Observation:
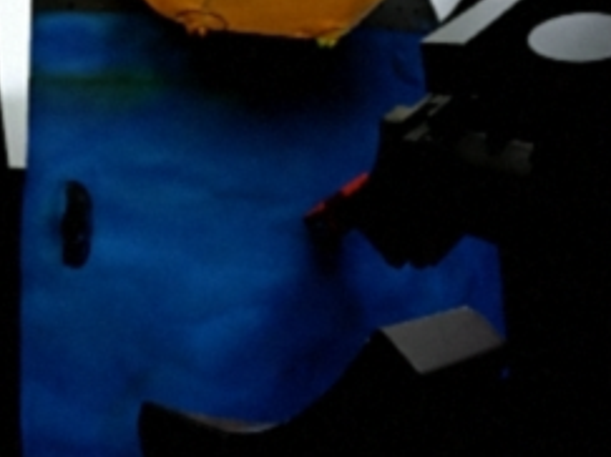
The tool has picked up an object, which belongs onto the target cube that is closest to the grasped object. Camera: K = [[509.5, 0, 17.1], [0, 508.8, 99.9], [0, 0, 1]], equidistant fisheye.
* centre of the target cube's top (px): (341, 214)
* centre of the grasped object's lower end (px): (344, 210)
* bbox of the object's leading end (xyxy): [322, 186, 365, 235]
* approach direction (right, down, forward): [0.00, 0.44, 0.90]
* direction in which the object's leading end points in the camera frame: [0.05, 0.49, 0.87]
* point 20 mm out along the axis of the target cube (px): (355, 208)
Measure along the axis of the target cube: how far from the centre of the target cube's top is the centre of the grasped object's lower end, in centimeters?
Hard to tell at this size: about 0 to 4.2 cm. A closer look would help.
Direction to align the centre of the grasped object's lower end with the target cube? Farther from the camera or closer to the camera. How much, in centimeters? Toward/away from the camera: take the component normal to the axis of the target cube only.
Hard to tell from this view: probably between 0.8 cm closer and 0.3 cm farther. I'd look again from closer, or from another side.
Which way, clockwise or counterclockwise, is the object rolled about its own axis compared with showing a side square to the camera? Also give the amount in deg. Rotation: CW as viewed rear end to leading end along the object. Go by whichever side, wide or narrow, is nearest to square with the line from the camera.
counterclockwise, 1°
